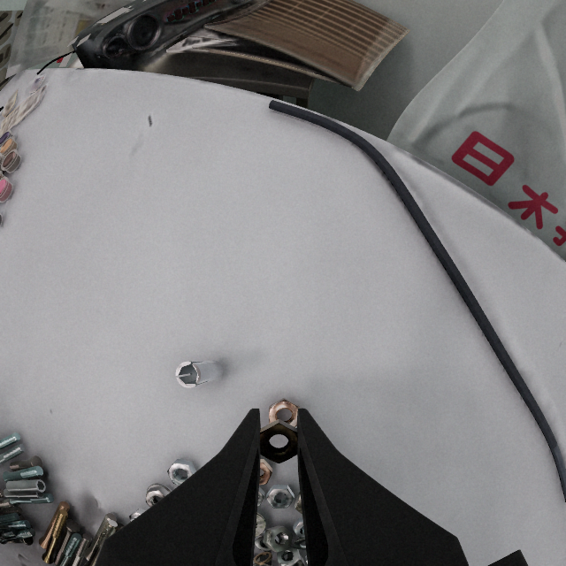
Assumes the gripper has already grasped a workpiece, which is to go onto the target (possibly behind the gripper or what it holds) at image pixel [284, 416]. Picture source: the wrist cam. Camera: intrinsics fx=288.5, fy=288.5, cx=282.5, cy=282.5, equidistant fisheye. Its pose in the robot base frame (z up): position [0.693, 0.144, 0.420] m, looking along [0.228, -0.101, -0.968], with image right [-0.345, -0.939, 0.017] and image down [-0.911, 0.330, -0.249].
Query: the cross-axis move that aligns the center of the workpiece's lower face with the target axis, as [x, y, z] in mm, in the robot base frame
[0.6, -3.5, 0.0]
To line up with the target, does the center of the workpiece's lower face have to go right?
yes
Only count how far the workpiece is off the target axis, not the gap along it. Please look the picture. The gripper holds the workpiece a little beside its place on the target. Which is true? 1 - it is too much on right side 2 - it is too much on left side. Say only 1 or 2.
2
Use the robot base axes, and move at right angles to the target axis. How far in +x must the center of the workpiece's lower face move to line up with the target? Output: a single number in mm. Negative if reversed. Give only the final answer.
+1
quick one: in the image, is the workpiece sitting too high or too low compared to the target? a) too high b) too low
b
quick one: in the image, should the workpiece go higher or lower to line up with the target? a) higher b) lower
a
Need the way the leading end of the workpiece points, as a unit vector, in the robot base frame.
[0.02, -0.01, -1.00]
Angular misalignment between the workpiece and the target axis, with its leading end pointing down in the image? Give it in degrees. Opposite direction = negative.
-1
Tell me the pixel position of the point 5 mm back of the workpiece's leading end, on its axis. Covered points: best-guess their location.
[278, 442]
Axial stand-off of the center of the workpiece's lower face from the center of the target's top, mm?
Unclear from nearly end-on: roughly 26 to 43 mm. A side view would settle it.
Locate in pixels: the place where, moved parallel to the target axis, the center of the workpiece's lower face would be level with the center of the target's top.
[278, 419]
